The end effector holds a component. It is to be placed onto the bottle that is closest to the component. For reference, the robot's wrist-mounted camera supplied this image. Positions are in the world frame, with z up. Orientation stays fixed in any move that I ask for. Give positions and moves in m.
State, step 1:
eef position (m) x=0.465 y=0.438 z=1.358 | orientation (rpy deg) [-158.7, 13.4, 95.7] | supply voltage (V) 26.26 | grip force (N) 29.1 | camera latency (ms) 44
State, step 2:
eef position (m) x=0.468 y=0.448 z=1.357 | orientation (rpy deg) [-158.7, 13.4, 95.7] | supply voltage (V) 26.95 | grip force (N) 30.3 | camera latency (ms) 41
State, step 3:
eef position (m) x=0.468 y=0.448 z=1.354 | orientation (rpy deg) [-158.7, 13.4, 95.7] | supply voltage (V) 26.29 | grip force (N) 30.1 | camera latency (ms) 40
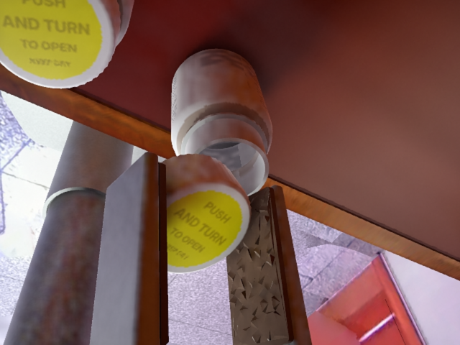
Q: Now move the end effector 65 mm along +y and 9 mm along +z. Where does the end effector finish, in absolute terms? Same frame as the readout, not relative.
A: x=0.468 y=0.513 z=1.363
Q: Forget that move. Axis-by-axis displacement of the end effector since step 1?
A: x=0.003 y=0.010 z=-0.004
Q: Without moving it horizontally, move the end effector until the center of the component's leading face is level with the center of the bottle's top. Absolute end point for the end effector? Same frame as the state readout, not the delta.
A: x=0.468 y=0.448 z=1.336
